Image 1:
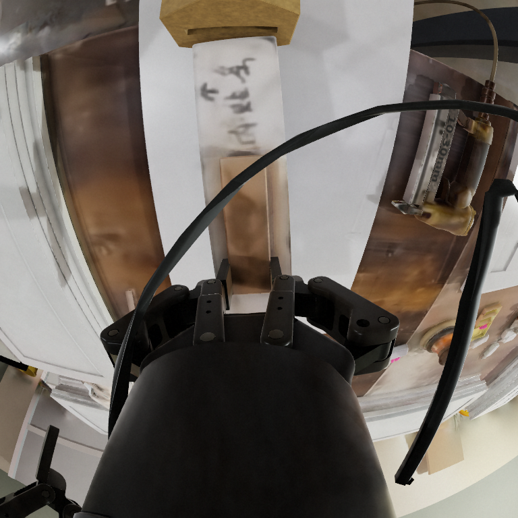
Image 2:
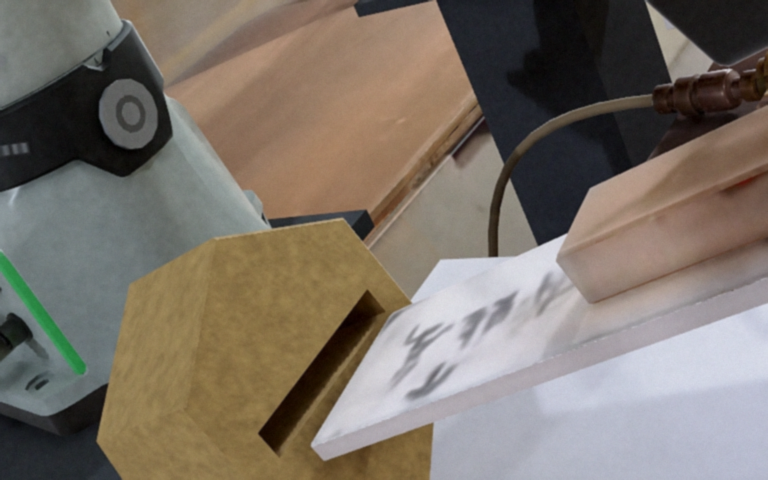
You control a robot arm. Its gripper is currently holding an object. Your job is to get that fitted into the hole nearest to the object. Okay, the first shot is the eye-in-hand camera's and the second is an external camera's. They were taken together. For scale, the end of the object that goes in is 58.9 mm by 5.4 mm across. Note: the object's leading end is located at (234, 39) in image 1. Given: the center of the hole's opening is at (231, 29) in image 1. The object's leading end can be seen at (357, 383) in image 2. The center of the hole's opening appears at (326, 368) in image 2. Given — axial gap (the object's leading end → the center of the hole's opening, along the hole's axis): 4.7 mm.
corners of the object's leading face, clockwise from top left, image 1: (192, 43), (275, 35), (275, 38), (194, 46)
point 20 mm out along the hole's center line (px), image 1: (230, 53)
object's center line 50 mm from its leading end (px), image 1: (238, 102)
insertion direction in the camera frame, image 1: [0.02, -0.93, -0.36]
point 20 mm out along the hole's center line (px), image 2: (371, 351)
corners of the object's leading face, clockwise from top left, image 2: (391, 313), (402, 326), (320, 462), (307, 447)
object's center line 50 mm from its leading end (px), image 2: (488, 330)
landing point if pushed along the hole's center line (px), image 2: (347, 386)
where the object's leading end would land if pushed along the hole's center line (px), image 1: (234, 34)
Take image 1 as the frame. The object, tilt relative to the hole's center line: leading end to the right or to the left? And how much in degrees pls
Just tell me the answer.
left, 5°
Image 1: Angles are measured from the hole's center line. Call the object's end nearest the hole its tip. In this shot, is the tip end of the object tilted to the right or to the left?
It's tilted to the left.
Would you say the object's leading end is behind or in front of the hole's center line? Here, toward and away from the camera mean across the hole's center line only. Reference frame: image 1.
behind
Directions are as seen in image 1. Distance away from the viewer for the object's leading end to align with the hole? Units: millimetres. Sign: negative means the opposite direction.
-8
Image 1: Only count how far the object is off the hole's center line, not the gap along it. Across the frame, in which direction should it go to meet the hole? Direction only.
left
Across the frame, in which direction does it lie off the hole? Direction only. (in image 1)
right
